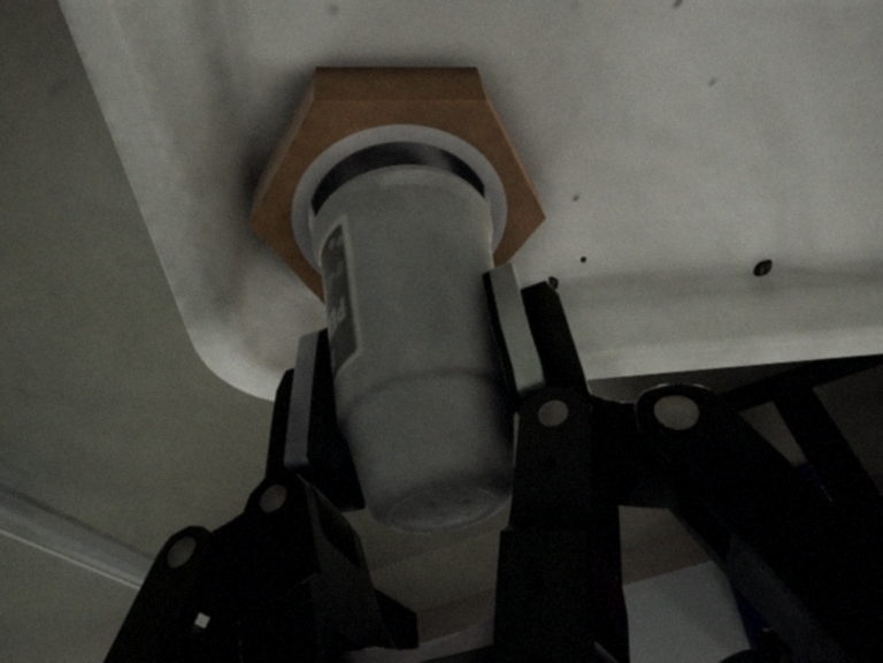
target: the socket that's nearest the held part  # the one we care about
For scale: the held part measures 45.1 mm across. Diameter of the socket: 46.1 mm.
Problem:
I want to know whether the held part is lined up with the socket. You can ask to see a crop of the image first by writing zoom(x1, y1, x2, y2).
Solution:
zoom(140, 0, 690, 550)
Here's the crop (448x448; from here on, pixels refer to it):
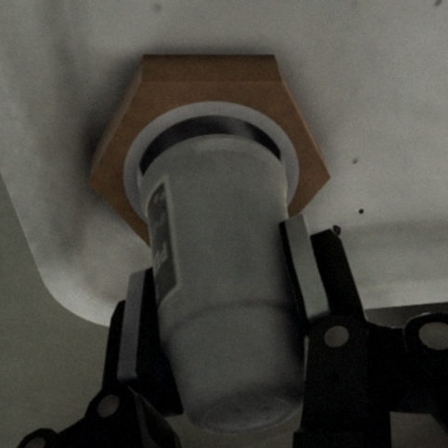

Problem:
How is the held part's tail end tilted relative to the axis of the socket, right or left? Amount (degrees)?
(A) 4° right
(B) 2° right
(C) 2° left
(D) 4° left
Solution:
B

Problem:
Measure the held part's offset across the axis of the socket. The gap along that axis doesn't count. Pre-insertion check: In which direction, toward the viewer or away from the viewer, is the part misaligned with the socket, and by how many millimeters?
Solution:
Away from the viewer, 1 mm

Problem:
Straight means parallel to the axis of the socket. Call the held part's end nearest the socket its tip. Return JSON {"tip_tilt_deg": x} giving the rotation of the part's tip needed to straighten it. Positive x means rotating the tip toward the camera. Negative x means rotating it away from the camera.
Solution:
{"tip_tilt_deg": -7}

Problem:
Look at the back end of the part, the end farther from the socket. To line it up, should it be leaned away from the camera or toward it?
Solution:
Toward it

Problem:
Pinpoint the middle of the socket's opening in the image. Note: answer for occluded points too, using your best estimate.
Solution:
(212, 181)

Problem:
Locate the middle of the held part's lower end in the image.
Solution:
(214, 191)

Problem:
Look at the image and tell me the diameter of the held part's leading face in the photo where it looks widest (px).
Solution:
147 px

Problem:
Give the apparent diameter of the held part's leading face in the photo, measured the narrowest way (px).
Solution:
105 px

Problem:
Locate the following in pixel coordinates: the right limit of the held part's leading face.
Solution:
(286, 183)

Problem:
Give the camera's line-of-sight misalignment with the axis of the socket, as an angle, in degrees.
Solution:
37°

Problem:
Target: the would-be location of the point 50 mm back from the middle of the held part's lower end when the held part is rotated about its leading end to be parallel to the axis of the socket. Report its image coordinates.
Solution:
(226, 318)

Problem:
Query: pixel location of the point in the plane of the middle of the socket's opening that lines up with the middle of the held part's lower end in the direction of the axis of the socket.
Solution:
(213, 184)

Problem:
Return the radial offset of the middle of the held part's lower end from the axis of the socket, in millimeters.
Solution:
1 mm
